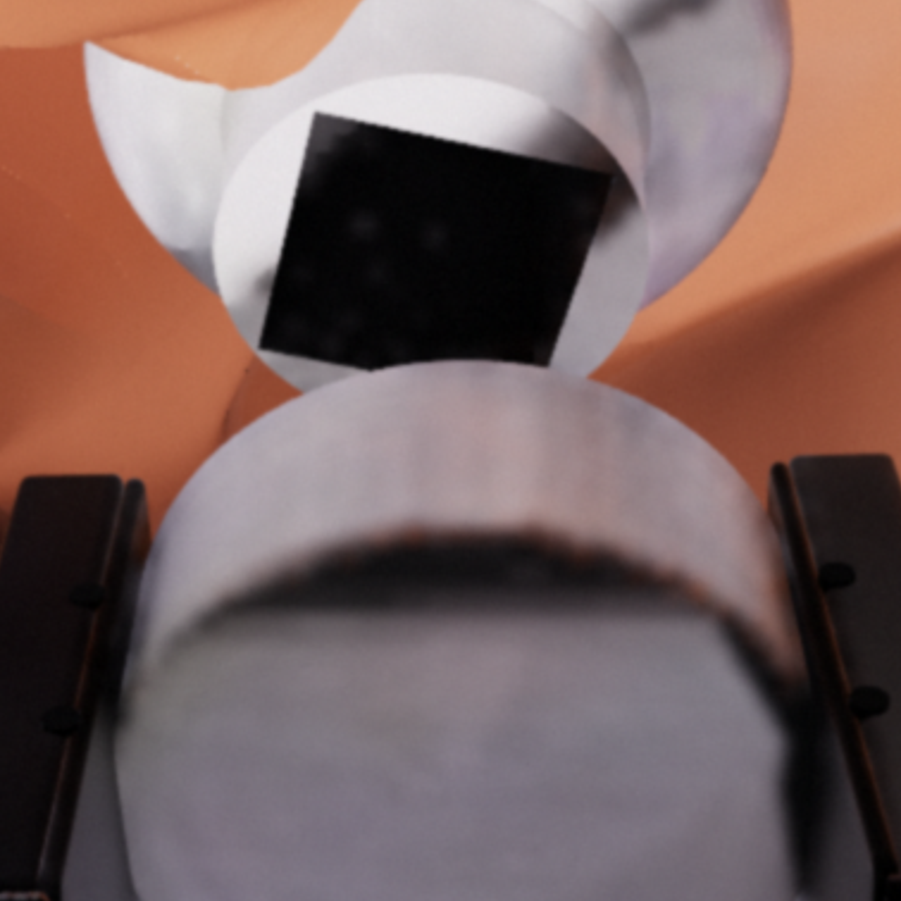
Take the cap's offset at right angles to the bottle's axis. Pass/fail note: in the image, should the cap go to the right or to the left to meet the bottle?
To the left
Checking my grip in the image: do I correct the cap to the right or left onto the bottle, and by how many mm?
Left, 2.8 mm
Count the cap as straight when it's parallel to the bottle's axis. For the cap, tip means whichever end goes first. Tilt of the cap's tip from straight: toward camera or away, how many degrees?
Away, 7°
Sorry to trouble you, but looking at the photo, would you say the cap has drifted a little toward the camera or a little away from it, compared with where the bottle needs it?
away
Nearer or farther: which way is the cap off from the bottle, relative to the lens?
Farther
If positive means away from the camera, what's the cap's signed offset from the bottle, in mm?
+3.0 mm
